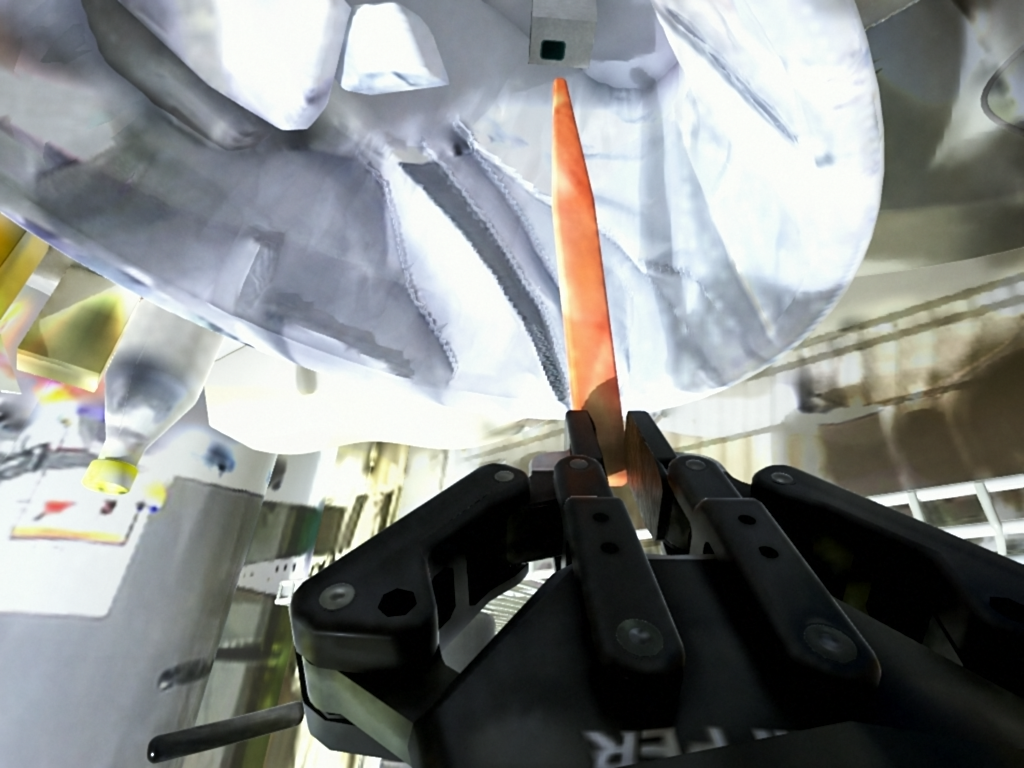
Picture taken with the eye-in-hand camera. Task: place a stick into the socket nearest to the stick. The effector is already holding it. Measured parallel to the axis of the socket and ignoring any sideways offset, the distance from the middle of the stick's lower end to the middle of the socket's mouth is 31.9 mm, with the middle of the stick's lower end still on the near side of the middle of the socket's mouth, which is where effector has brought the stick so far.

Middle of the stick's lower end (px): [559, 83]
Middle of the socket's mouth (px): [552, 50]
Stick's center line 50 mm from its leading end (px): [566, 151]
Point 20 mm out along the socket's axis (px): [552, 70]
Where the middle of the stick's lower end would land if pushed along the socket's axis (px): [559, 49]
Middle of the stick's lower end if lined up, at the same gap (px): [552, 84]

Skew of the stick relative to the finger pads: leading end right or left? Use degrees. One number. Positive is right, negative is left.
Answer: -2

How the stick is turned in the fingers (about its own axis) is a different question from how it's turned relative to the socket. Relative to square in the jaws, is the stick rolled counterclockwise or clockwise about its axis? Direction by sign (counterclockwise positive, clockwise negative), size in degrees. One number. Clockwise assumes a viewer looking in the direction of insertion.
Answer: -5

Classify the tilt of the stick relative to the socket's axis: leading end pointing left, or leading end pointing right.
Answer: Left

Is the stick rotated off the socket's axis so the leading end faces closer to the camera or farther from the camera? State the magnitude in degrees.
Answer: Closer, 4°

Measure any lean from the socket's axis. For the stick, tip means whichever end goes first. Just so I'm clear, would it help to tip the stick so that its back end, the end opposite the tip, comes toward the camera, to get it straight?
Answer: Yes

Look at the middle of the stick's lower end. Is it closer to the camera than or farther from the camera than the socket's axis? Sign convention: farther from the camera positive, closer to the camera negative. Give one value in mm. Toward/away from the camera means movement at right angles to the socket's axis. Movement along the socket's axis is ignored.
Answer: -0.3
